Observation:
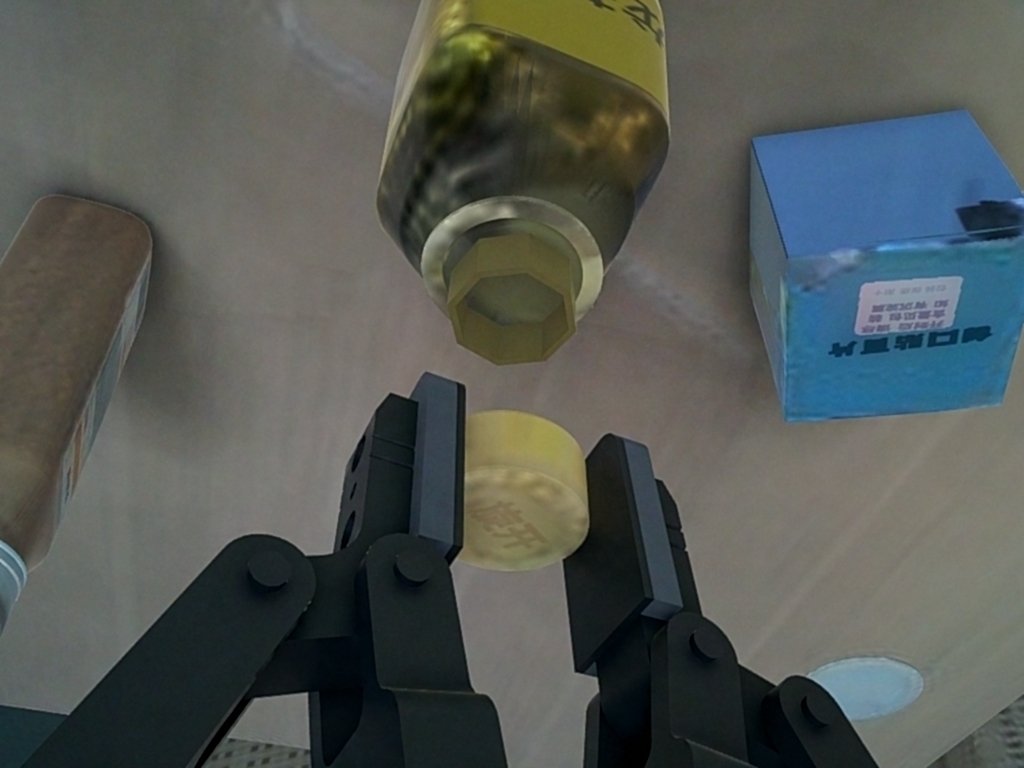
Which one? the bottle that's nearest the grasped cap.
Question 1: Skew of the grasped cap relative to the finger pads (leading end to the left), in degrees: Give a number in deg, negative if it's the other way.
-1.5

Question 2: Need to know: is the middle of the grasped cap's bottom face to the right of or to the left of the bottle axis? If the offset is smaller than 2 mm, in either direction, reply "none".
none

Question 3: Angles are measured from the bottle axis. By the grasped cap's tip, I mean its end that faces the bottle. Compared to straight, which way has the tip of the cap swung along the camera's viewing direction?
Toward the camera

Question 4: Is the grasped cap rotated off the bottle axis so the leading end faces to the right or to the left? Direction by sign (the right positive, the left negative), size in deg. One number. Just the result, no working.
-0.3

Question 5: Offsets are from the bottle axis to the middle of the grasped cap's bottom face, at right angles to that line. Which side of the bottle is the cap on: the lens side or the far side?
the far side
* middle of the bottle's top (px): [512, 318]
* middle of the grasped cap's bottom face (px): [502, 461]
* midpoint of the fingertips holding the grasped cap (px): [515, 467]
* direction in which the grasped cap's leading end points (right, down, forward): [0.03, -0.71, 0.70]
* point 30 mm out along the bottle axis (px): [506, 434]
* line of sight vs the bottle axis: 39.7 degrees
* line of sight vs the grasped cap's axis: 50.2 degrees

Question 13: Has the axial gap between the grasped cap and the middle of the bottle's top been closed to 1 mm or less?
no
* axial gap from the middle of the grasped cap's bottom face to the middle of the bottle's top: 22.8 mm
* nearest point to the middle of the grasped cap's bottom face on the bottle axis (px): [508, 403]
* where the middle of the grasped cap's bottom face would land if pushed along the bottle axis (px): [507, 375]
